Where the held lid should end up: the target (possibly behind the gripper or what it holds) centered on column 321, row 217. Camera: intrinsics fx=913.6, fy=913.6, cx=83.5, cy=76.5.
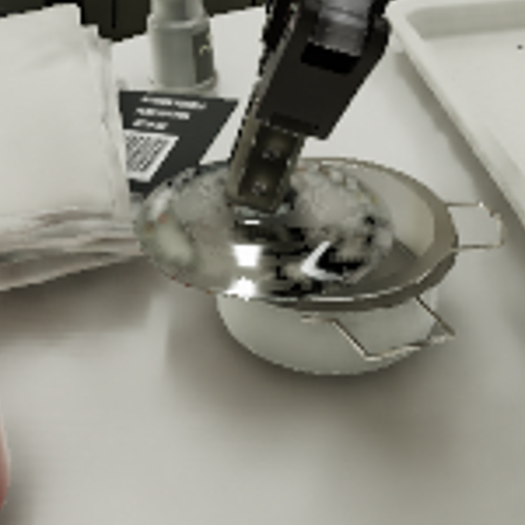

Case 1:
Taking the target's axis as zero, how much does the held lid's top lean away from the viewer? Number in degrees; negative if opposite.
0
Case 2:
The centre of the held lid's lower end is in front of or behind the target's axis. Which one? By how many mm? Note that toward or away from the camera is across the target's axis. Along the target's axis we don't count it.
Hard to tell from this view: probably between 25.0 mm in front and 14.0 mm in front. I'd look again from closer, or from another side.
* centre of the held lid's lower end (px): (261, 220)
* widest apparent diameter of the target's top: 258 px
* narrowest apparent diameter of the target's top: 140 px
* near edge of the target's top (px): (328, 297)
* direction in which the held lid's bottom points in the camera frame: [0.11, 0.90, 0.41]
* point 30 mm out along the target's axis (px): (320, 152)
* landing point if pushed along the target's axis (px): (262, 243)
